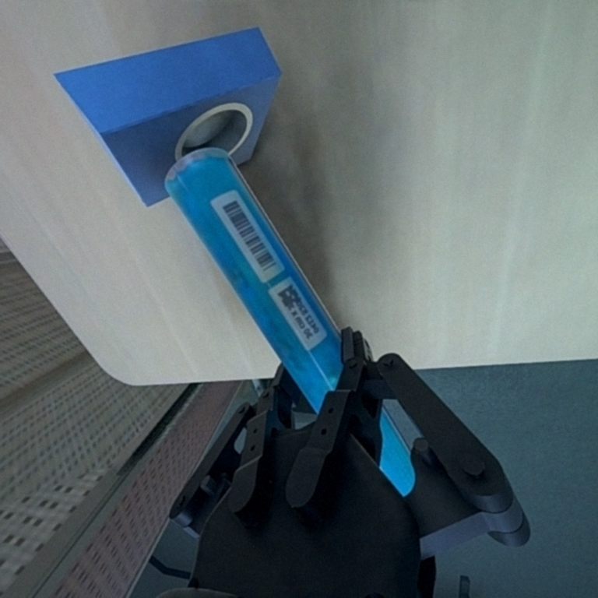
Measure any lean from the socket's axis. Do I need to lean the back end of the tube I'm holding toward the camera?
No.

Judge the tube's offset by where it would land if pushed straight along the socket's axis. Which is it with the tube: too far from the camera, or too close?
Too close to the camera, 4.9 mm.

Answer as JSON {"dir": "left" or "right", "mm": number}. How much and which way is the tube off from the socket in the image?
{"dir": "left", "mm": 19.1}
